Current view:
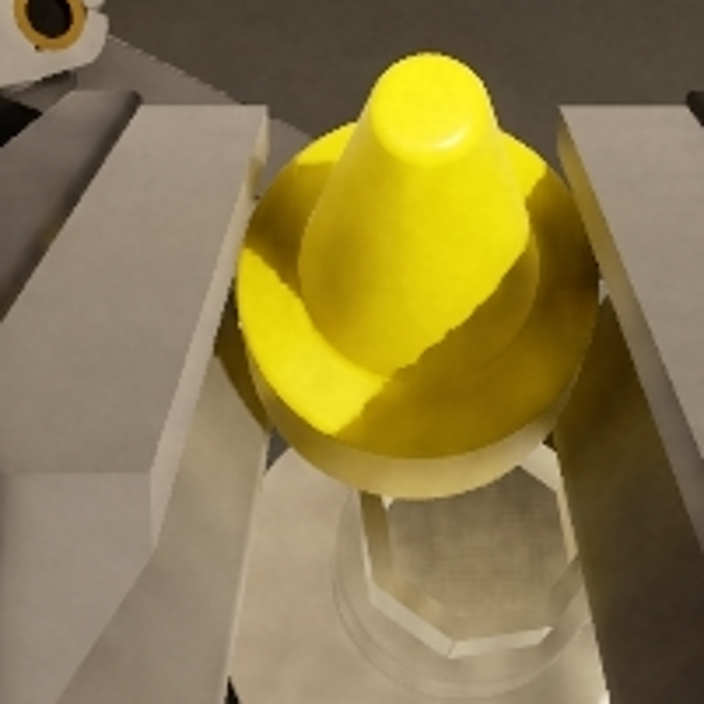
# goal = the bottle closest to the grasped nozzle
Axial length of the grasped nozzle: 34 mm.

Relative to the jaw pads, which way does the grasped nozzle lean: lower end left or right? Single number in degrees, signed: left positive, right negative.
1
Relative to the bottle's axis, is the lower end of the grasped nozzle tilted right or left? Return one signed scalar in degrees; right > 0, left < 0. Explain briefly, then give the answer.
Lower end at (413, 340)
30 mm back along its center line: (427, 140)
If it were straight, that would be at (442, 161)
The difference has a component of 15.5 px left
At about 22.07 px/mm, that's 15.5 / 22.07 = 0.7 mm
Its rear end leans asin(0.7 / 30) = 1° that way, so its lower end points right
Answer: 1
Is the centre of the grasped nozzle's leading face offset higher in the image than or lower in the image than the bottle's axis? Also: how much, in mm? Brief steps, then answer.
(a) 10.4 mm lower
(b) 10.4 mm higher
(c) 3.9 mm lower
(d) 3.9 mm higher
Lower end at (413, 340), bottle at (483, 516)
Gap along the axis ≈ 1.5 mm
Pushed straight on, it lands at (412, 347)
Its miss has a component of 168.3 px up in the image
Scale that way ≈ 16.11 px/mm
Offset = 168.3 / 16.11 = 10.4 mm
Answer: b
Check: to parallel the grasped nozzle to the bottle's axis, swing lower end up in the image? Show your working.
Lower end at (413, 340)
30 mm back along its center line: (427, 140)
If it were straight, that would be at (442, 161)
The difference has a component of 20.9 px up in the image
At about 21.11 px/mm, that's 20.9 / 21.11 = 1.0 mm
Its rear end leans asin(1.0 / 30) = 2° that way, so its lower end points down in the image
Answer: yes
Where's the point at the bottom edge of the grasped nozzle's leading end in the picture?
(414, 502)
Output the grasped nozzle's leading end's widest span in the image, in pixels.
332 px
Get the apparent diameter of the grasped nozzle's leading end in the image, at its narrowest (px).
317 px
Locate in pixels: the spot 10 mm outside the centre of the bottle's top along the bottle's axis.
(497, 483)
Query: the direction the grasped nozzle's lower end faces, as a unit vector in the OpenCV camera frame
[0.00, 0.19, 0.98]
